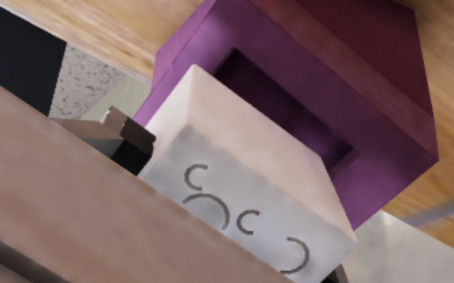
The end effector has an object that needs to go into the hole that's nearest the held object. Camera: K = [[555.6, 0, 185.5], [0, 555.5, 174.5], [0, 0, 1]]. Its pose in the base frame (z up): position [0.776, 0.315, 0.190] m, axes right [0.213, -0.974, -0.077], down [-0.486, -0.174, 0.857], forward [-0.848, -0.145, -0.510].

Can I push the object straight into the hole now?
No. Tilt the object's back end 18° left, pivoting on its leading end. Move the object 8 mm right. Then slide it straight in.
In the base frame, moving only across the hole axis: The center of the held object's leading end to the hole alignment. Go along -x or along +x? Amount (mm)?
3 mm +x
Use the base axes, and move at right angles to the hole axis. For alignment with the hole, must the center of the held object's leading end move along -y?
Yes
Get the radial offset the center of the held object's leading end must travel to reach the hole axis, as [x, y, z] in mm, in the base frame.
[2.8, -7.6, 2.0]
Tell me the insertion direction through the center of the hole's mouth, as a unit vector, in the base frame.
[-0.44, -0.38, -0.81]
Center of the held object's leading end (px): (209, 170)
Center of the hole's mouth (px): (246, 155)
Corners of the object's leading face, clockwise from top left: (194, 62), (321, 156), (223, 261), (102, 183)
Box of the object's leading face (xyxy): [102, 62, 321, 261]
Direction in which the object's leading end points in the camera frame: [0.04, -0.43, 0.90]
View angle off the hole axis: 27°
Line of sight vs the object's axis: 25°
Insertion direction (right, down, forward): [0.34, -0.42, 0.84]
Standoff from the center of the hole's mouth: 17 mm
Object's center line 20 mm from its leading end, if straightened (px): (189, 197)
